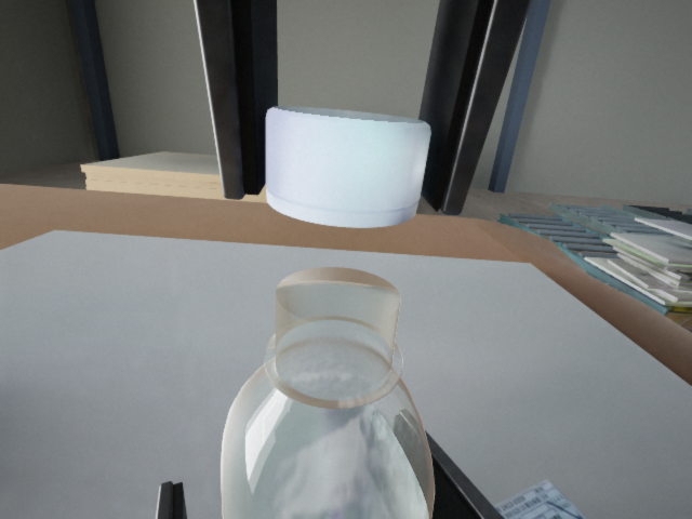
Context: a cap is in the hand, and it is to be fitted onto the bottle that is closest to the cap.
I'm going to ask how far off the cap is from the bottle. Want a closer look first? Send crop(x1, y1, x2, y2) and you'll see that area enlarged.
crop(200, 80, 510, 390)
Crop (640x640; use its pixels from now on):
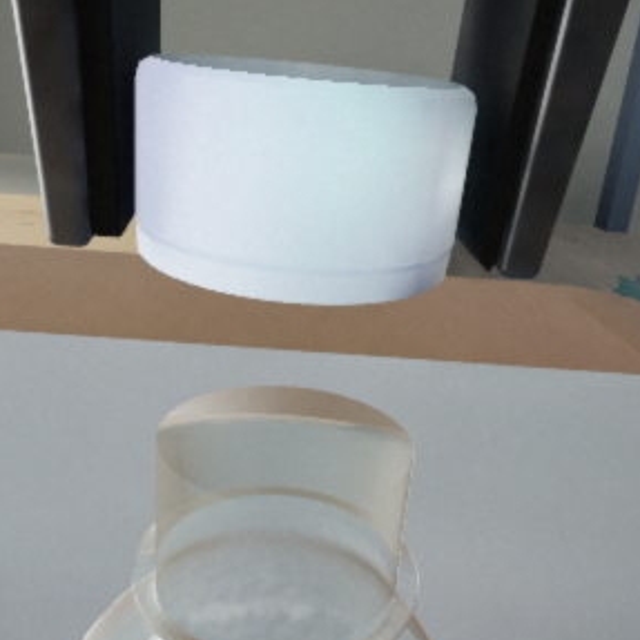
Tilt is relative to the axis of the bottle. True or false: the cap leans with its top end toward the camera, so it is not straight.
True
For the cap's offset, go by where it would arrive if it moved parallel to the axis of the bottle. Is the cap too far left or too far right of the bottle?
left
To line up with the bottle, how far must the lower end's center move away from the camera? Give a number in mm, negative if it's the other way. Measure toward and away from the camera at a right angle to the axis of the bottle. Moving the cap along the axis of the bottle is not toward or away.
-4.7
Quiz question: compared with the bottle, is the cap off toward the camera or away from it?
Away from it
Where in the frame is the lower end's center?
[293, 250]
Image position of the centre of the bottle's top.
[285, 436]
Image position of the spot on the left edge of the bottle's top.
[157, 427]
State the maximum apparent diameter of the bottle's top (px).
257
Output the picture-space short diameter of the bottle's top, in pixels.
118
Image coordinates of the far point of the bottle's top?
[289, 386]
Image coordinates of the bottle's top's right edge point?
[413, 445]
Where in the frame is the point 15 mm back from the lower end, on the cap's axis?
[304, 122]
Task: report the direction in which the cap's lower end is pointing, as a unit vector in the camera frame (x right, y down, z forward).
[-0.09, 0.90, 0.43]
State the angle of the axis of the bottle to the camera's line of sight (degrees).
63
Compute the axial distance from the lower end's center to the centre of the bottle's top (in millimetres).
23.1
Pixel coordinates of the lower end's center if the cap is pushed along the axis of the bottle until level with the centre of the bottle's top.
[281, 419]
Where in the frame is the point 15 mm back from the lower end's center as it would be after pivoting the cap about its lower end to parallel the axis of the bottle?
[302, 121]
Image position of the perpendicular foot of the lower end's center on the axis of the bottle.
[298, 259]
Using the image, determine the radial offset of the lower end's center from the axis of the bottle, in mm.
4.8
